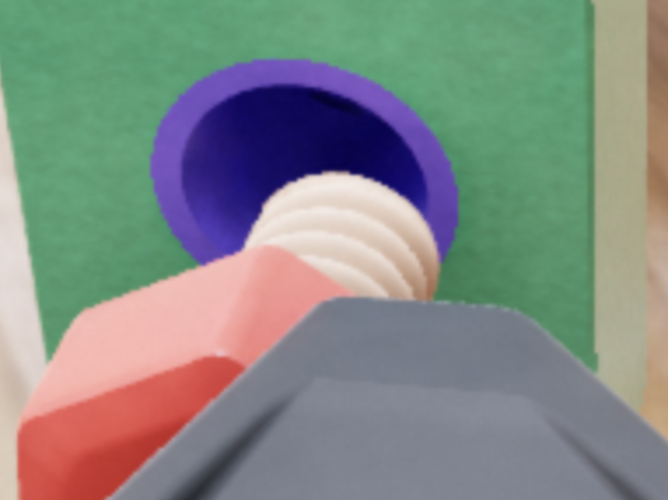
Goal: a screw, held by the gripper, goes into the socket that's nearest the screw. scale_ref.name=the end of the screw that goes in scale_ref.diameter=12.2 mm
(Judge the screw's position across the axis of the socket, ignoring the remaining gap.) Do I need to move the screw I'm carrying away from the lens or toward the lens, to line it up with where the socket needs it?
I need to move it away from the lens.
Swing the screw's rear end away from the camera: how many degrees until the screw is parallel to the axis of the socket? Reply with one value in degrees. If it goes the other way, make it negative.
7
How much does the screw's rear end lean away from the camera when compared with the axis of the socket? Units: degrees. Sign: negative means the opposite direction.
-7
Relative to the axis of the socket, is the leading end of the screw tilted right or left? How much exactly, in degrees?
3° right
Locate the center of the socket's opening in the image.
(303, 190)
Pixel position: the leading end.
(348, 250)
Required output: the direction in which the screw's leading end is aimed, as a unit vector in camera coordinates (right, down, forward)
[0.22, -0.55, 0.81]
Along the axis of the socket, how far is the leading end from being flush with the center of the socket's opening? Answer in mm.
7.2 mm
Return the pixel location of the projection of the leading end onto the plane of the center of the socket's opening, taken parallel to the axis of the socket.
(370, 184)
